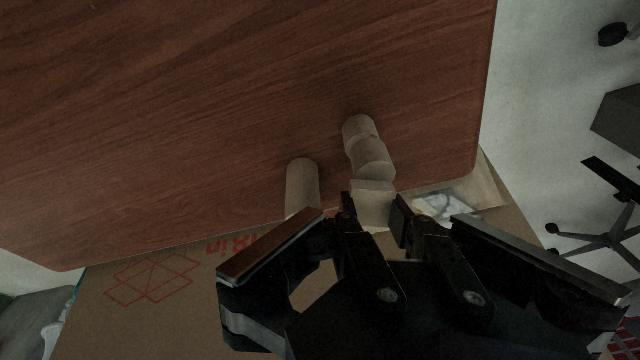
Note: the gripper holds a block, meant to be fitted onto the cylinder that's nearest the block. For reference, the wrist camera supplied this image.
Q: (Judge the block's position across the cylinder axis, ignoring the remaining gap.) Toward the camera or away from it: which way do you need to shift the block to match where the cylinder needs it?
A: Toward
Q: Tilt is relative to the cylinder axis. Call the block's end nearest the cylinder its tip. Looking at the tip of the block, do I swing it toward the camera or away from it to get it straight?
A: Toward
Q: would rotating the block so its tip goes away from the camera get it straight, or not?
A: no
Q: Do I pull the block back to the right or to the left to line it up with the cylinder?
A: right
